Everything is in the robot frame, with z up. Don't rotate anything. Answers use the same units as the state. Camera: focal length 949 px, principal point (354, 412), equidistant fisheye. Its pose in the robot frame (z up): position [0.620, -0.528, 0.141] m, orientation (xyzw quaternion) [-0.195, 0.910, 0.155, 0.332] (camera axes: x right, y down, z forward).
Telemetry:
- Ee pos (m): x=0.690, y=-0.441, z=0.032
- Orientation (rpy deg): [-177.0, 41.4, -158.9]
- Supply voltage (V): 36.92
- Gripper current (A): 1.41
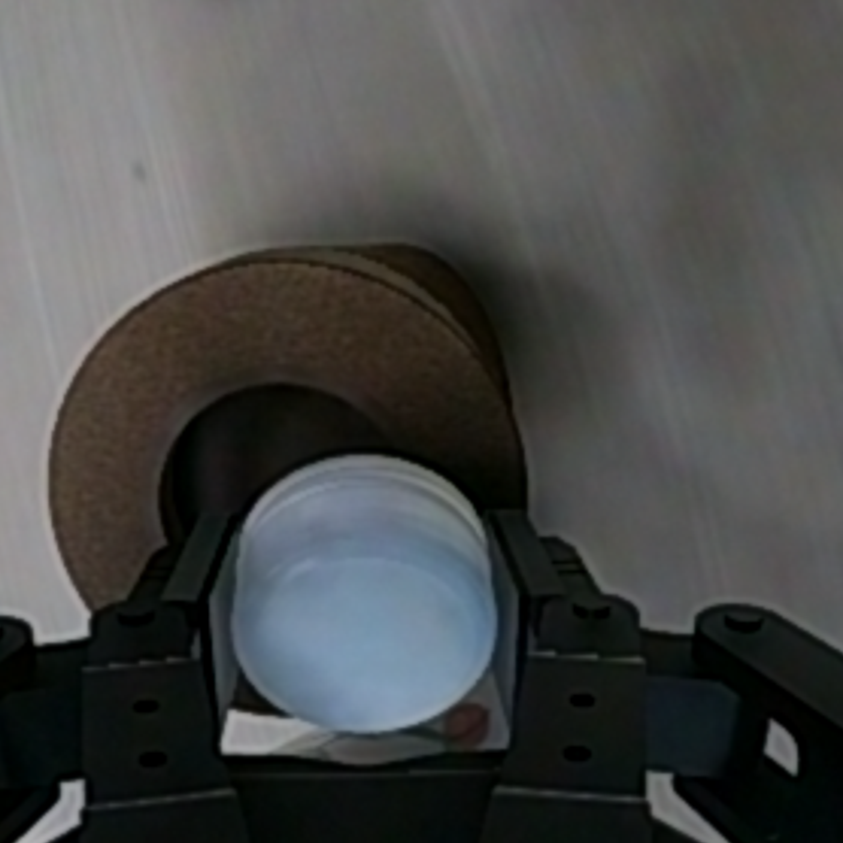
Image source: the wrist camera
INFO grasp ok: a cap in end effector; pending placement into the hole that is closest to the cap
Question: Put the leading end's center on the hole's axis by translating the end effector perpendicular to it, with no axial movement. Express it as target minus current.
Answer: x=0.012, y=-0.003, z=0.009
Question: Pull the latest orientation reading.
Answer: [-177.0, 41.4, -158.9]
